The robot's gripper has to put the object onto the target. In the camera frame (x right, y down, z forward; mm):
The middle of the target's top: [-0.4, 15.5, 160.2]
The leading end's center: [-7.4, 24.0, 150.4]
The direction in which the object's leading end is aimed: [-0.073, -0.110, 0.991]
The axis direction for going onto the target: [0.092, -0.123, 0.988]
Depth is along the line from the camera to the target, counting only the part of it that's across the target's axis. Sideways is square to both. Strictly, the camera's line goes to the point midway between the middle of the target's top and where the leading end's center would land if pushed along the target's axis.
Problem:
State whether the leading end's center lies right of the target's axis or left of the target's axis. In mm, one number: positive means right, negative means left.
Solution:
-2.4
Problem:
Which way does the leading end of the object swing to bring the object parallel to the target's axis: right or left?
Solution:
Right
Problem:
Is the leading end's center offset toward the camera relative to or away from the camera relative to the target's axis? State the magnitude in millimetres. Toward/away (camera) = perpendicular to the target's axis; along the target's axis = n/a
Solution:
9.1 mm away
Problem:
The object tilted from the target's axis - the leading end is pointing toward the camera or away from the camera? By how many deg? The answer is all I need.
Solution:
4.6° away
